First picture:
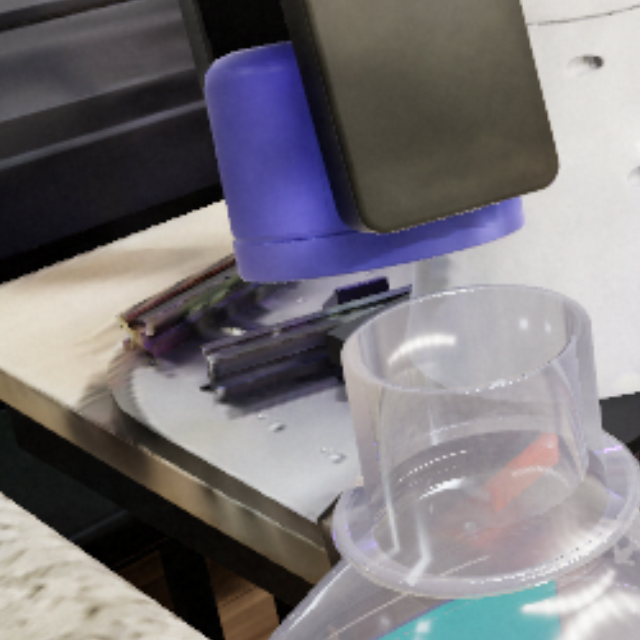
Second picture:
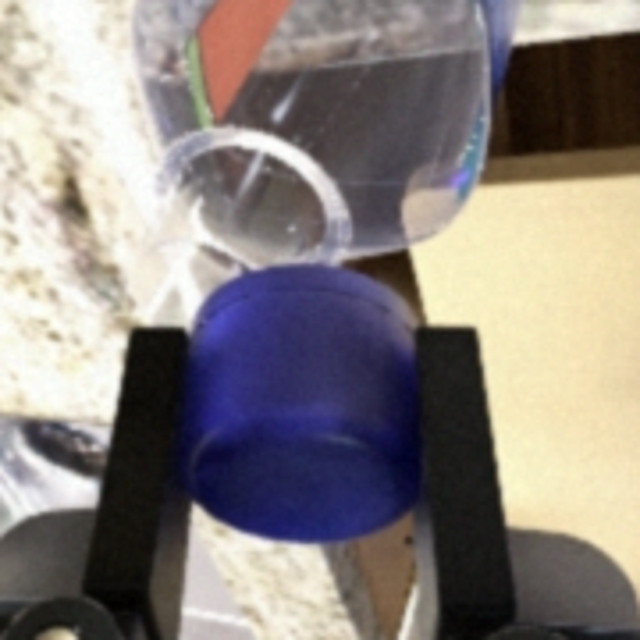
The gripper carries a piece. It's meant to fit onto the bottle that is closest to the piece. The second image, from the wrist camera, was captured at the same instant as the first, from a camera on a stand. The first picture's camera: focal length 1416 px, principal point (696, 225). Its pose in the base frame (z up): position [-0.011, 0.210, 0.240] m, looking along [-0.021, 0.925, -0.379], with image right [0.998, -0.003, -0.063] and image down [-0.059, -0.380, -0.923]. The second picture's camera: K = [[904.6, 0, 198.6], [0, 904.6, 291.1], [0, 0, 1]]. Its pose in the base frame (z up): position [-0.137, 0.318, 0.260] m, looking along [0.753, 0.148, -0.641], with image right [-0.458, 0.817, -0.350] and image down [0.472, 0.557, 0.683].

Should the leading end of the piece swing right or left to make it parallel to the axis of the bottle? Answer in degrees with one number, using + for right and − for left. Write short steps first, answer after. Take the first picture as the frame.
Leading end at (385, 250)
10 mm back along its center line: (368, 159)
If it were straight, that would be at (372, 163)
The difference has a component of 3.8 px left
At about 9.59 px/mm, that's 3.8 / 9.59 = 0.4 mm
Its back end leans asin(0.4 / 10) = 2° that way, so its leading end points right
Final answer: -2
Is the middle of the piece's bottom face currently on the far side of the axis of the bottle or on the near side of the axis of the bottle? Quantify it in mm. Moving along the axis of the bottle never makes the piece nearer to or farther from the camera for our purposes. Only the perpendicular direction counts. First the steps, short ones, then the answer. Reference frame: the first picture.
The first picture: leading end at (385, 250), bottle at (467, 336)
The second picture: leading end at (304, 340), bottle at (205, 299)
Let g be the gap along the axis, d the offset away from the first picture's camera, and s the offset to the right in the first picture
s ≈ -7.0 mm
In the first picture it looks 10.5 mm out along the axis: 0.9 g + 0.43 d + 0.01 s = 10.5
In the second picture it looks 14.4 mm across the axis (right is positive): 1.0 d + 0.02 s = 14.4
Solving: g = 4.8 mm, d = 14.5 mm
Final answer: 14.5 mm to the far side
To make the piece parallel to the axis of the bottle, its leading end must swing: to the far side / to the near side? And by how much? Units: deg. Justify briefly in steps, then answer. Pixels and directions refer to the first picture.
If it were straight, the piece would be seen about 68° from end-on
It's seen about 83° from end-on
Its back end leans 83 - 68 = 15° to the far side, so its leading end points to the near side
Final answer: 15 degrees to the far side
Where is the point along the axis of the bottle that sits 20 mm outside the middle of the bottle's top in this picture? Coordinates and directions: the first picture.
(441, 150)
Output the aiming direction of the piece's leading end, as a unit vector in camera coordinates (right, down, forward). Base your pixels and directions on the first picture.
[0.16, 0.98, 0.14]
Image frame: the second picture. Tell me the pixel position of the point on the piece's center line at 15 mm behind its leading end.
(302, 435)
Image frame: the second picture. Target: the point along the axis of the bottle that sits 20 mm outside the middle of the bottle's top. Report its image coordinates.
(152, 404)
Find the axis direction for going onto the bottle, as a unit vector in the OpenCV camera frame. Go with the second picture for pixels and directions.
[0.35, -0.68, 0.64]
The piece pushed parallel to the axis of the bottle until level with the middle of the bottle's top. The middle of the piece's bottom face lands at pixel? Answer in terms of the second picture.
(313, 315)
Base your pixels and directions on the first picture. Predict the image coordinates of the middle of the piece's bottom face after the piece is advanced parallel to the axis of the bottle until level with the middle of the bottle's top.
(392, 290)
